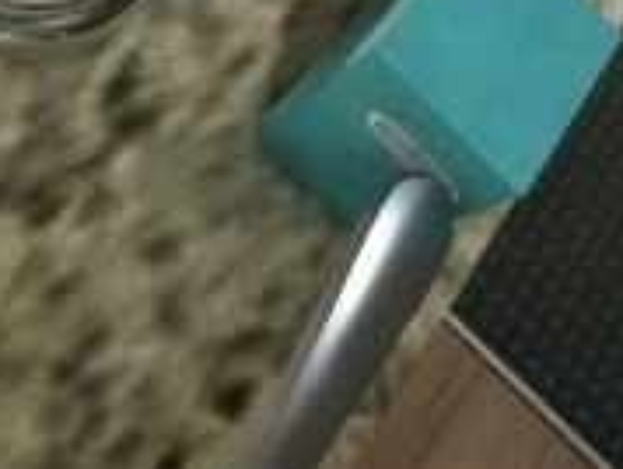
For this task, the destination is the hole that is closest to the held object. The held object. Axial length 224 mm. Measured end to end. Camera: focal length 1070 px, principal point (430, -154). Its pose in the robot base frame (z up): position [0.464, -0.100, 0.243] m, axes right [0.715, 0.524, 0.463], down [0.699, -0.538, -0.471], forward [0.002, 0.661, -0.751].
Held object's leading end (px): (435, 181)
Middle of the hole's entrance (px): (412, 157)
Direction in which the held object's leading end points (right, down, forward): [0.40, -0.41, 0.82]
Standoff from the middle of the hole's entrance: 1.2 mm
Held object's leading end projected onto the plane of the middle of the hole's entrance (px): (439, 176)
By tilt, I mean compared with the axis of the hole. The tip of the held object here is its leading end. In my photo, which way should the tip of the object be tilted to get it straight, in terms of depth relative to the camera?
Toward the camera
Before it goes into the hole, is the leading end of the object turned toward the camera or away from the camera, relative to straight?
away
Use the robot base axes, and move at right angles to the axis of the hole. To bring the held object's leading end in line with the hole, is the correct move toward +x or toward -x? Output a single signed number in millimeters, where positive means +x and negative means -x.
-6.4
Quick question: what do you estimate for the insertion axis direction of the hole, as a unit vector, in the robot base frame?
[0.00, 1.00, 0.00]
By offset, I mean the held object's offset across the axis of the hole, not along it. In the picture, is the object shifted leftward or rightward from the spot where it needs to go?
It's shifted rightward.
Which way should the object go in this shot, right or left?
It should go left.
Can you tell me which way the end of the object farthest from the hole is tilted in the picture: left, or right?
Right
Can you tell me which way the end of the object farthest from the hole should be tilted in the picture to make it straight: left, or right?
Left
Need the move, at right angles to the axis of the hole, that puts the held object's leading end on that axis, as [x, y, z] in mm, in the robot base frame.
[-6.4, 0.0, -1.7]
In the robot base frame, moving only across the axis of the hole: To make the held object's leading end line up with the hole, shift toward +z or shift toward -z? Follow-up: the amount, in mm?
-z, 1.7 mm
